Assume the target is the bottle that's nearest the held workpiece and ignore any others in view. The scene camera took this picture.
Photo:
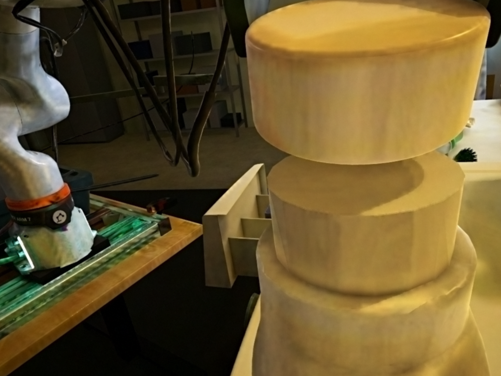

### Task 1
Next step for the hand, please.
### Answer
Swing the held workpiece's back end 2.4° left and 11.3° away from the camera, pivoting on its lower end. Move the held workpiece 2 mm right and 11 mm towards the camera. Then push it straight on.
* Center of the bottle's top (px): (360, 170)
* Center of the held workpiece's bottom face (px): (354, 111)
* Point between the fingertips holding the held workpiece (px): (358, 39)
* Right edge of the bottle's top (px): (463, 168)
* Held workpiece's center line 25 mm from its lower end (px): (359, 21)
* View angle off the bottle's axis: 67.6°
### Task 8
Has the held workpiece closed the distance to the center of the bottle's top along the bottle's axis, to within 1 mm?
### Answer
No
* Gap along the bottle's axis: 14 mm
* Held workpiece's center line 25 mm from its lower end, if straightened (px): (355, 19)
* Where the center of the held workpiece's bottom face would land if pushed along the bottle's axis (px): (354, 157)
